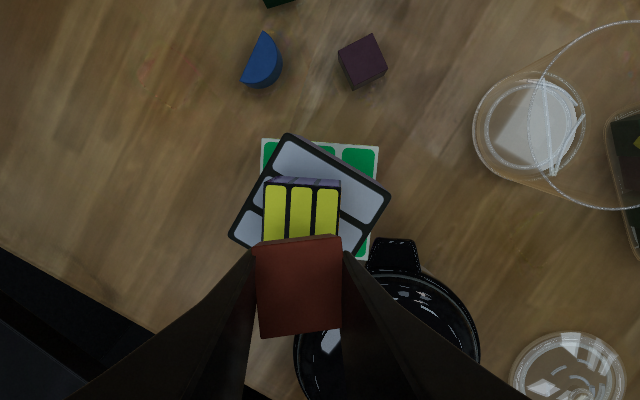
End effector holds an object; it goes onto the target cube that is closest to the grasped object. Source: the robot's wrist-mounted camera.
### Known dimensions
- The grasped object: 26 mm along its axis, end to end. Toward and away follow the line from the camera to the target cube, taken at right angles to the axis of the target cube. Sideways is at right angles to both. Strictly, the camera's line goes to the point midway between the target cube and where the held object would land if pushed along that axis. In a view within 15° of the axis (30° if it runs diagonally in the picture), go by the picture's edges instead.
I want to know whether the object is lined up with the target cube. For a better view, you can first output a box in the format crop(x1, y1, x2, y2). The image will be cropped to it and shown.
crop(140, 110, 430, 400)
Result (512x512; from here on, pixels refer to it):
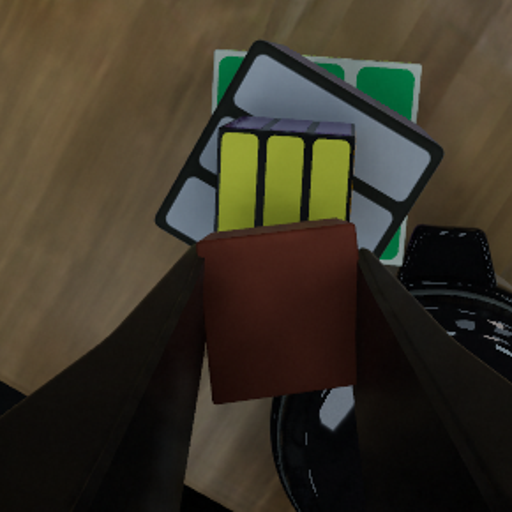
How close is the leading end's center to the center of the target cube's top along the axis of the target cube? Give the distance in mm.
Hard to tell from nearly end-on: about 4 to 19 mm. A side view would help.
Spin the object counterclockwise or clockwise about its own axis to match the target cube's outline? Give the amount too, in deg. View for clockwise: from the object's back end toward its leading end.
10 degrees clockwise
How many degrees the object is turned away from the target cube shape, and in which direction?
10° counterclockwise
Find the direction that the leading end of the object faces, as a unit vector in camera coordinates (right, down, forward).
[-0.08, 0.06, 1.00]
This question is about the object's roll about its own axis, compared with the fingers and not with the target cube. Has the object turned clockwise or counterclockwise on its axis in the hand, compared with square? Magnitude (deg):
8 degrees counterclockwise
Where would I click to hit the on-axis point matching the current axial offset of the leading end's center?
(276, 210)
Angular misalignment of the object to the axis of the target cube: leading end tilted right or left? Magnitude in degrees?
3 degrees left
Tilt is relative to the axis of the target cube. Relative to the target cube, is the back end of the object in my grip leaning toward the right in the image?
Yes
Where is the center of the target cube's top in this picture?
(282, 199)
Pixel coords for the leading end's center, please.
(281, 289)
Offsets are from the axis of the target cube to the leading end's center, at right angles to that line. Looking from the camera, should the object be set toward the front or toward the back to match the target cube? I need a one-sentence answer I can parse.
It should be set toward the front.
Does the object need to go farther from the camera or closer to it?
Closer to the camera, by 14.5 mm.
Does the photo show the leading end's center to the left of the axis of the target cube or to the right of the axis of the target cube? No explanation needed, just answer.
right
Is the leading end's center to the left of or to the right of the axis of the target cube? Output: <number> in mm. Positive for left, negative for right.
-6.4
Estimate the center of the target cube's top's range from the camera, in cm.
13.6 cm
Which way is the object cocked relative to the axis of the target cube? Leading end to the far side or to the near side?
far side
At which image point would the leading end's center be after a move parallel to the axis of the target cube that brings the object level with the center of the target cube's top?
(286, 272)
